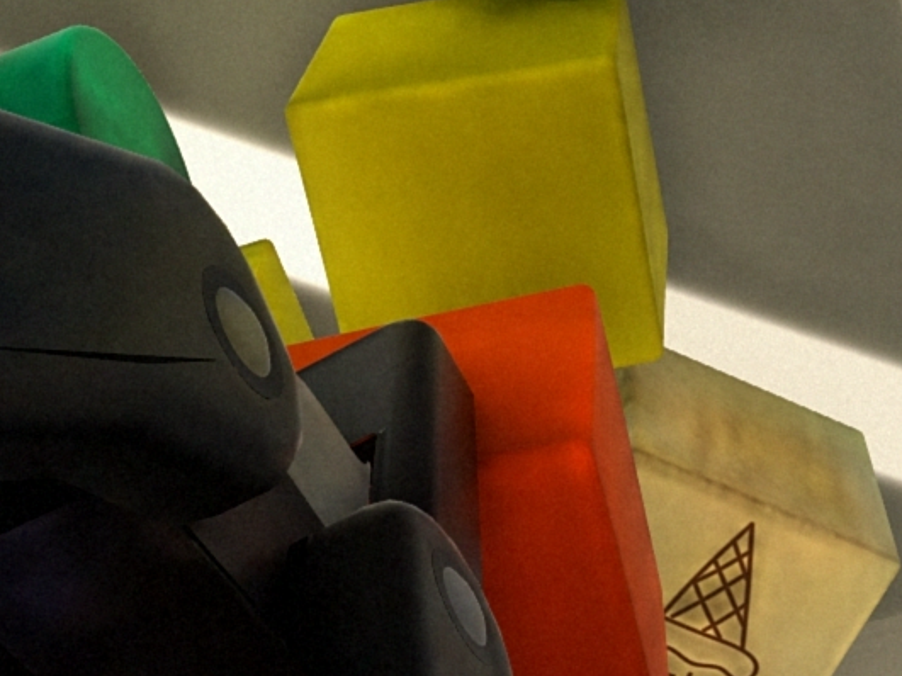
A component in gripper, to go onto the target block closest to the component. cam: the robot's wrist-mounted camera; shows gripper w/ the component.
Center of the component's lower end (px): [447, 476]
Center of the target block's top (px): [480, 241]
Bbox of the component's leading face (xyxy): [213, 276, 669, 658]
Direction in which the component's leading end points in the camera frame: [0.03, -0.41, 0.91]
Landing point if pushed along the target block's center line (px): [465, 331]
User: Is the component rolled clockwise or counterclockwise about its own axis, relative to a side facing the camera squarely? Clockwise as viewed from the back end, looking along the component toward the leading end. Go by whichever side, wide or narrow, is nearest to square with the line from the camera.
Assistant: Counterclockwise
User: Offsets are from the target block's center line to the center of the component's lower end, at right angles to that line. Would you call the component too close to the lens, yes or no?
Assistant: No
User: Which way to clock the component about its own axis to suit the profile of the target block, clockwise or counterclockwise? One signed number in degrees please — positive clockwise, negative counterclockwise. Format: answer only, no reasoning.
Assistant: 3
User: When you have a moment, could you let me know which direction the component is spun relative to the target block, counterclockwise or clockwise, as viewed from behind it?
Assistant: Counterclockwise
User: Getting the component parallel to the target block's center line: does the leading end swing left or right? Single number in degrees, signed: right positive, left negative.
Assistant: 0
